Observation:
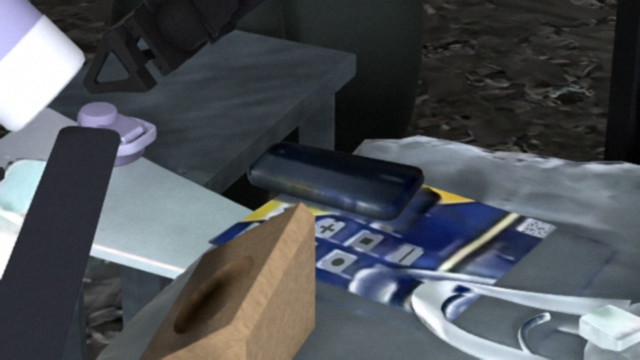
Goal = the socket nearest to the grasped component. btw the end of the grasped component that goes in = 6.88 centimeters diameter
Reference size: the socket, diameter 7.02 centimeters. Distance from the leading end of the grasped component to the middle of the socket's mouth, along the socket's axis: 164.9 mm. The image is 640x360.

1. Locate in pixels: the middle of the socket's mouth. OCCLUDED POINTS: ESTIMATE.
[213, 294]

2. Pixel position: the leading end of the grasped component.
[51, 96]

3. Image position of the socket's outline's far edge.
[203, 283]

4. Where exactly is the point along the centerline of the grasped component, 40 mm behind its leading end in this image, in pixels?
[5, 53]

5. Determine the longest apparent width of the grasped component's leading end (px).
101 px

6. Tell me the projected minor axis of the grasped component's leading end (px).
6 px

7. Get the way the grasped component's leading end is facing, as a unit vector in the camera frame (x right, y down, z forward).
[0.70, 0.68, 0.20]

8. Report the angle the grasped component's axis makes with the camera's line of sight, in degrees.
87°

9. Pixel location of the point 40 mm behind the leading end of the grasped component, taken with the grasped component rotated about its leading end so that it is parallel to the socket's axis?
[7, 51]

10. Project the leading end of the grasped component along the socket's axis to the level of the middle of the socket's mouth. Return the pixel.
[224, 276]

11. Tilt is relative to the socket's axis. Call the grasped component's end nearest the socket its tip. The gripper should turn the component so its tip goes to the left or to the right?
So the tip goes to the left.

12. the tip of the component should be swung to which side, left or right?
left

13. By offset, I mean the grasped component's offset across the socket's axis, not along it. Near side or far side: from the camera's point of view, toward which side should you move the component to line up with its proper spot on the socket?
Near side

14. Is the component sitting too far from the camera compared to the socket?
Yes

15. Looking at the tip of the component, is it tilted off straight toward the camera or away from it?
Toward

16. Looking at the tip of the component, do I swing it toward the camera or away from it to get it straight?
Away

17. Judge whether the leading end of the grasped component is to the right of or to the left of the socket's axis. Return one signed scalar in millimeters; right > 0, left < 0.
+13.5
